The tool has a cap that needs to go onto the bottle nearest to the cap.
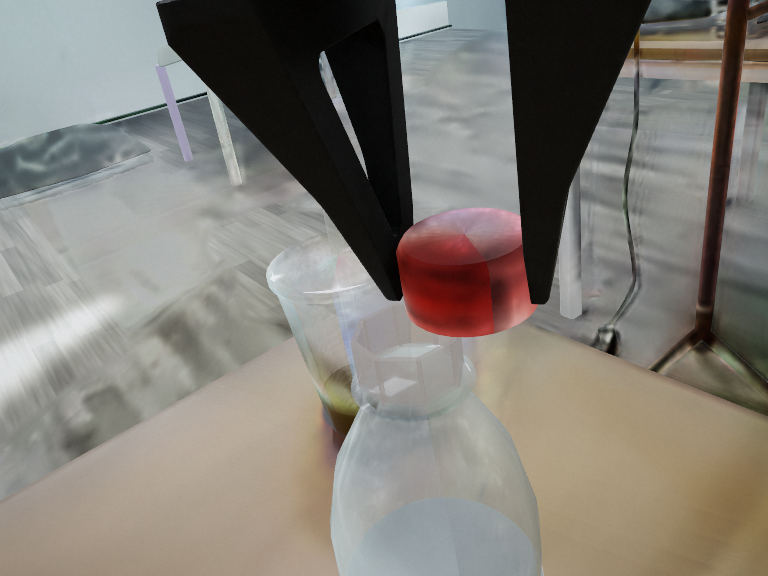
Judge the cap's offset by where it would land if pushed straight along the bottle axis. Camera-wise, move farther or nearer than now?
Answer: Nearer
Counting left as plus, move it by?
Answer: 16.5 mm
